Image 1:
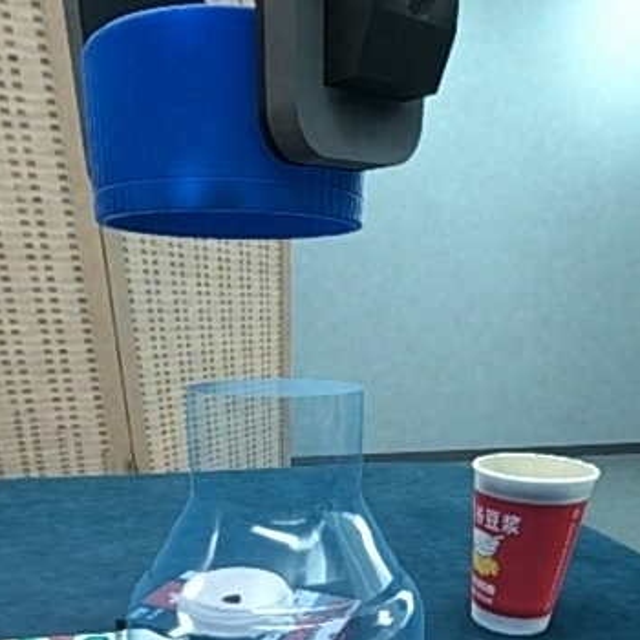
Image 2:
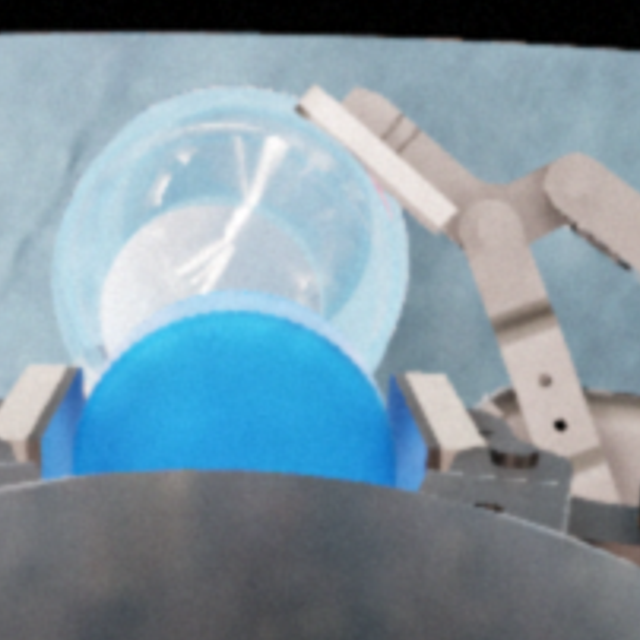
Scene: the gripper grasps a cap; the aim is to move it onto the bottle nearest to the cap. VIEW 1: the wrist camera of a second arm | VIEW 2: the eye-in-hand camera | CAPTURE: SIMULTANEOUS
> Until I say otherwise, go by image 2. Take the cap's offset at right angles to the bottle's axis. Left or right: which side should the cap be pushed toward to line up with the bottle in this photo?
left
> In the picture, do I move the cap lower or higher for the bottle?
Move it higher in the picture.
